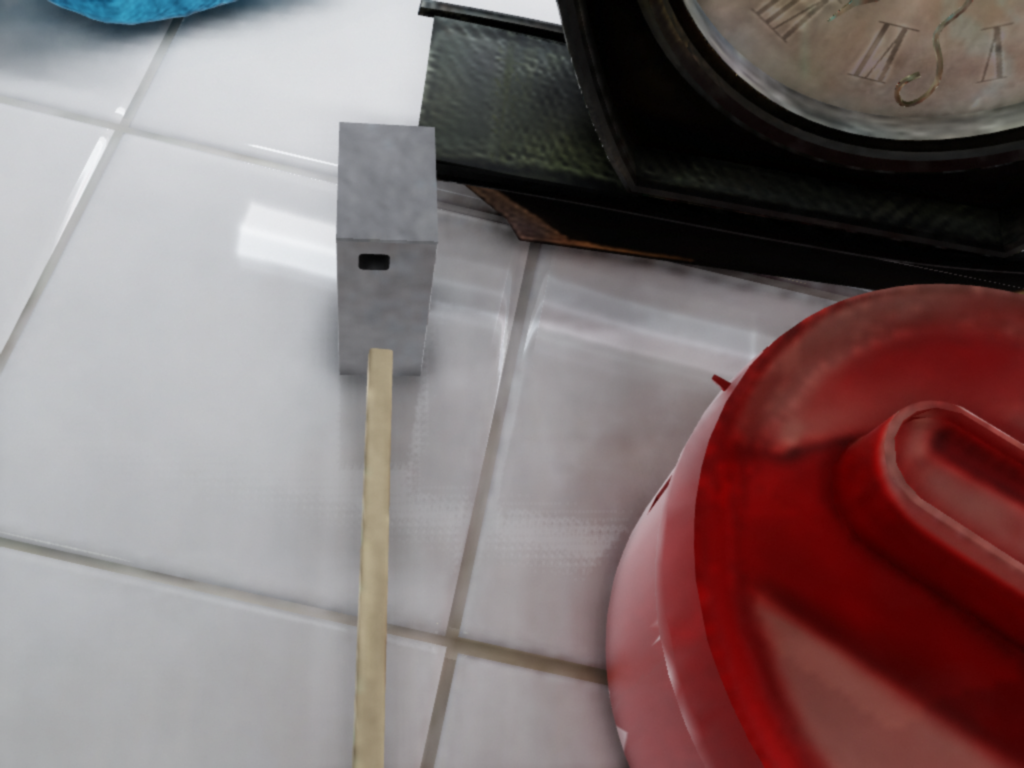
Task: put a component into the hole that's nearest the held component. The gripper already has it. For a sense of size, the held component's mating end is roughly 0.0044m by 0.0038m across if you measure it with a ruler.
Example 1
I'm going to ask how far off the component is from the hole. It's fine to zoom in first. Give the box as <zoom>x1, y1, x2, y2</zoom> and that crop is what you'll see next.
<zoom>210, 170, 510, 470</zoom>
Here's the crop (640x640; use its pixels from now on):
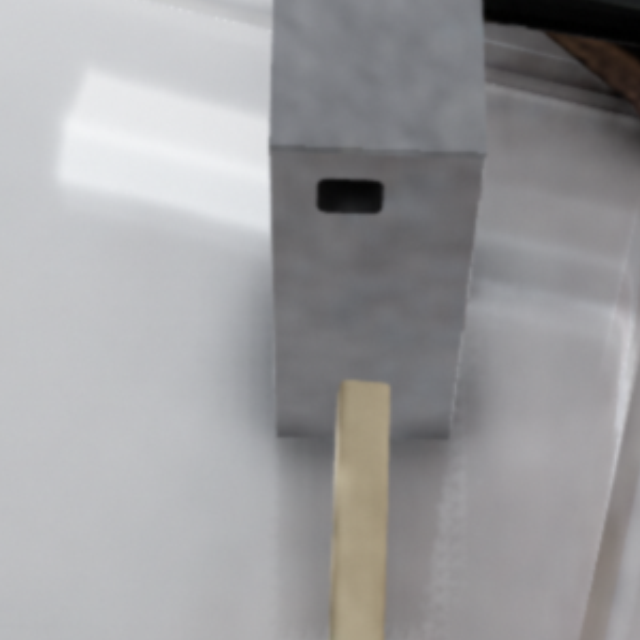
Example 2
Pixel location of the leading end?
(363, 392)
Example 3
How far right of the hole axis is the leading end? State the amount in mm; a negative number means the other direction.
1.3
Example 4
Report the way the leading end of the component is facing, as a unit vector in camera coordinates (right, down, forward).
[-0.04, -0.87, 0.49]
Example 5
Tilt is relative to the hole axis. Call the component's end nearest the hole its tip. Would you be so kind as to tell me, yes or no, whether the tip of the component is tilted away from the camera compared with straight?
Yes
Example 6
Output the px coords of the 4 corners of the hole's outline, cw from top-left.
(317, 178), (384, 180), (382, 214), (316, 212)
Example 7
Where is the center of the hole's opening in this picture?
(350, 196)
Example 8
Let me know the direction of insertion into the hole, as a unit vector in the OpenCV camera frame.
[-0.06, -0.88, 0.46]
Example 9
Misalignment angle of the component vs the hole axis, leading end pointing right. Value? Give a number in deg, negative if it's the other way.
1
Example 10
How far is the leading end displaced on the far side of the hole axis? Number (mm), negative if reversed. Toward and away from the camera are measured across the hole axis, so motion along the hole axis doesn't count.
4.4
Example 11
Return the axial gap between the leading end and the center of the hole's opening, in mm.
17.9
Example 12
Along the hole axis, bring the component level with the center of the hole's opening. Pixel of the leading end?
(364, 224)
